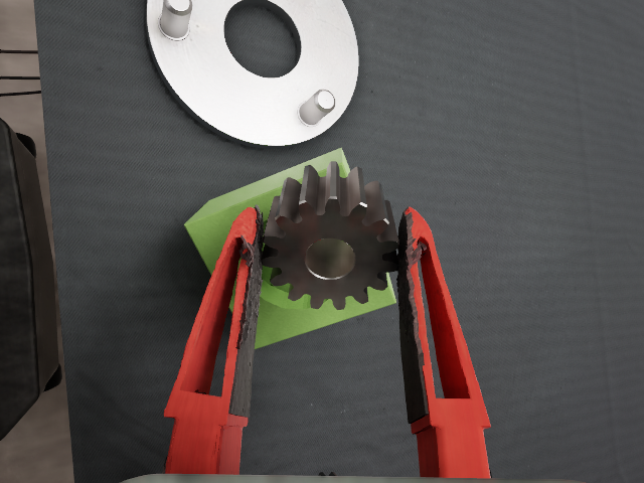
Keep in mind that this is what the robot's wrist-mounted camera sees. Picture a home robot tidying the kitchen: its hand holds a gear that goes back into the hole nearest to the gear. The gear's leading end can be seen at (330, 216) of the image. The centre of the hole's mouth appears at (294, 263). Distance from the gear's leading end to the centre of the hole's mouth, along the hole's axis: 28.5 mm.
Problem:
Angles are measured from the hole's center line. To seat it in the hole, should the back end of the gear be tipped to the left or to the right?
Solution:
left
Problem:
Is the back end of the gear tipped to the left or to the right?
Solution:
right
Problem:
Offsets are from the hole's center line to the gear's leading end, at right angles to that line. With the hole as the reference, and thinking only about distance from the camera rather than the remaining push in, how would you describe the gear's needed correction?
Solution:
Further from the camera
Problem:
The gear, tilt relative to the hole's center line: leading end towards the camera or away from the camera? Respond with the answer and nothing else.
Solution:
towards
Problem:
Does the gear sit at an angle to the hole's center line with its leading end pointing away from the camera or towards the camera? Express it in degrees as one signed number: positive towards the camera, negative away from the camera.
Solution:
12.2
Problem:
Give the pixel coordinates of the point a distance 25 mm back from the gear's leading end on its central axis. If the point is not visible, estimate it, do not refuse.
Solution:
(330, 258)
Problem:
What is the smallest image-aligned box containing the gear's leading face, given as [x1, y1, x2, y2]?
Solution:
[271, 160, 390, 264]
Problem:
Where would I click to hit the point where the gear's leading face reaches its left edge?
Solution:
(271, 208)
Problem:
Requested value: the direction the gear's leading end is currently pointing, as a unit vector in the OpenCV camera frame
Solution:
[0.03, -0.55, 0.83]
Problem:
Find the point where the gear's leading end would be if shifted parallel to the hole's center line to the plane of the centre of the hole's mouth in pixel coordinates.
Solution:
(331, 196)
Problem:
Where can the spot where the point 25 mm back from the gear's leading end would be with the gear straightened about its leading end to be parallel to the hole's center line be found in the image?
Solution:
(329, 242)
